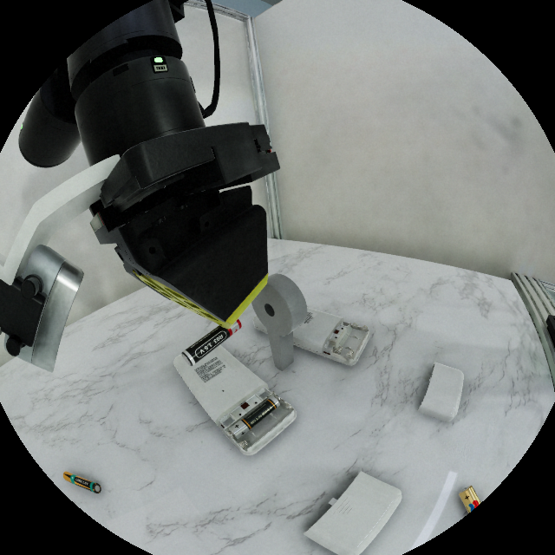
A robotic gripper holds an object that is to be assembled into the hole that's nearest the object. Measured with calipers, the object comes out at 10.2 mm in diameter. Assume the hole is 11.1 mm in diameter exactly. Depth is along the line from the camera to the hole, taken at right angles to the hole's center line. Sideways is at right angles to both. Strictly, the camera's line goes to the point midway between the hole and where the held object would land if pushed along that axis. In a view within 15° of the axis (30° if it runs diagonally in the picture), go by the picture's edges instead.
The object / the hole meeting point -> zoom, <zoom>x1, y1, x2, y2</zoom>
<zoom>200, 270, 340, 410</zoom>
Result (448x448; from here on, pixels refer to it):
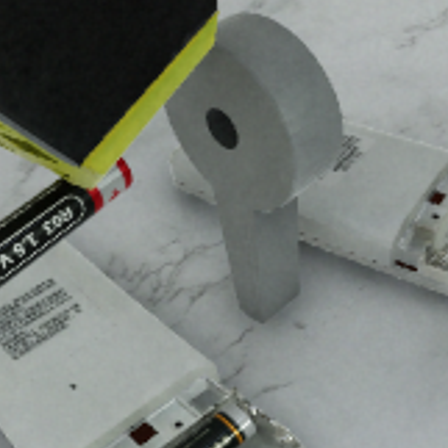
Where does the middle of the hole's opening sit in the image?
[221, 128]
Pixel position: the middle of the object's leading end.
[120, 164]
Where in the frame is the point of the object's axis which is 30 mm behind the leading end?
[13, 244]
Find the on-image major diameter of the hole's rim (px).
46 px
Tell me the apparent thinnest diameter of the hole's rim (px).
24 px
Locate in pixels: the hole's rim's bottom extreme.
[234, 148]
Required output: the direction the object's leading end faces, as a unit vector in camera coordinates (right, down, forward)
[0.58, -0.40, 0.71]
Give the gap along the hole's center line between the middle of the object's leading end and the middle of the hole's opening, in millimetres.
28 mm
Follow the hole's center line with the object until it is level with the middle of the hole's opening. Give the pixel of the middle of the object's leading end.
[218, 107]
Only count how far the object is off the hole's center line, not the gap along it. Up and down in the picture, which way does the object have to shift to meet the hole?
Down
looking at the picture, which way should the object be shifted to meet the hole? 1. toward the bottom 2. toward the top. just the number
1
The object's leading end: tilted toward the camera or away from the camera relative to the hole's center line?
away
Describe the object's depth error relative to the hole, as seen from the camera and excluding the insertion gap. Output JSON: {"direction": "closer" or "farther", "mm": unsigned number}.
{"direction": "closer", "mm": 4}
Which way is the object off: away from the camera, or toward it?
toward
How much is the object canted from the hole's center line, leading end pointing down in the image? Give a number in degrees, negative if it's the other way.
-6
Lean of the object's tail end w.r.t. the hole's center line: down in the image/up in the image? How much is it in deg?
down, 6 deg
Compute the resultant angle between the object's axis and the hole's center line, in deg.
10 deg
